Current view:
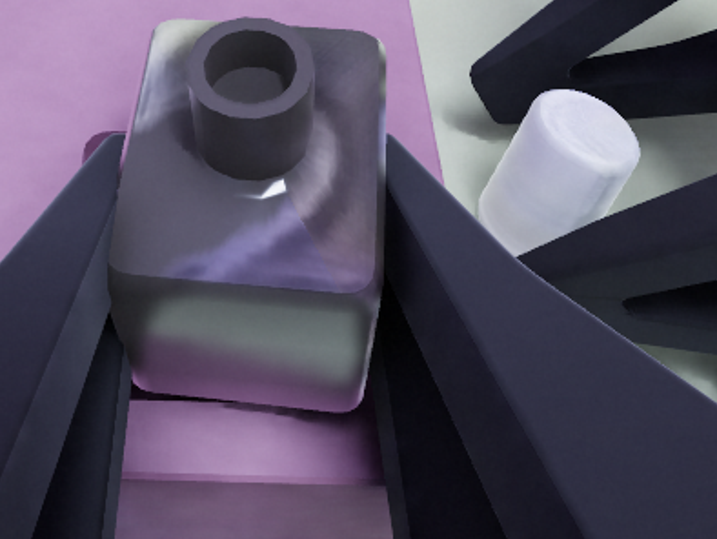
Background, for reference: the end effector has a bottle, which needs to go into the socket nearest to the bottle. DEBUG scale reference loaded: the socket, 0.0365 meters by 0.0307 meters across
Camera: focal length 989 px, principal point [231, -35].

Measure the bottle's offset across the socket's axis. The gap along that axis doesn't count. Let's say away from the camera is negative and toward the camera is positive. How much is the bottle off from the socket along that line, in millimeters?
+2.2 mm
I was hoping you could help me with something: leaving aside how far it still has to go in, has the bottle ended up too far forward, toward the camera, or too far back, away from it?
forward
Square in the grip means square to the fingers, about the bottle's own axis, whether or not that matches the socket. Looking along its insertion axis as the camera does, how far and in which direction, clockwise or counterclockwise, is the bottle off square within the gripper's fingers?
It's 7° clockwise off square in the fingers.
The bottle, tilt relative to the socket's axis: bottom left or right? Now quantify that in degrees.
6 deg right
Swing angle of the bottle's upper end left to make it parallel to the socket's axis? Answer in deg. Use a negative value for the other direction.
-6
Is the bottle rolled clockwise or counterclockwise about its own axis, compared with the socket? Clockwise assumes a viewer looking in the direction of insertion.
Clockwise
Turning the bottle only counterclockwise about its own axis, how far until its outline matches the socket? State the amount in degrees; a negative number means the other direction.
7
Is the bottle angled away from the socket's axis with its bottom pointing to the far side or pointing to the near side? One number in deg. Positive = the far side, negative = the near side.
4
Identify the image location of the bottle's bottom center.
[257, 272]
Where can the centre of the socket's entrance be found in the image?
[195, 254]
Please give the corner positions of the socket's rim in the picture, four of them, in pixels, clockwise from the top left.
[85, 129], [306, 141], [327, 406], [54, 397]
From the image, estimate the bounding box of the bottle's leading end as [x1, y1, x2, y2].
[127, 149, 369, 421]
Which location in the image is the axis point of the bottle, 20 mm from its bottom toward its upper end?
[260, 187]
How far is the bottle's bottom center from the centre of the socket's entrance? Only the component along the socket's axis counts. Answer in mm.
3.1 mm
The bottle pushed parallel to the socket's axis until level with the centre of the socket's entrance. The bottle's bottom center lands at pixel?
[254, 284]
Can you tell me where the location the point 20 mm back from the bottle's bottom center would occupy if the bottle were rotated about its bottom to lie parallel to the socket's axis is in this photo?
[281, 179]
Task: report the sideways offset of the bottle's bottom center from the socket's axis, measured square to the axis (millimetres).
8.3
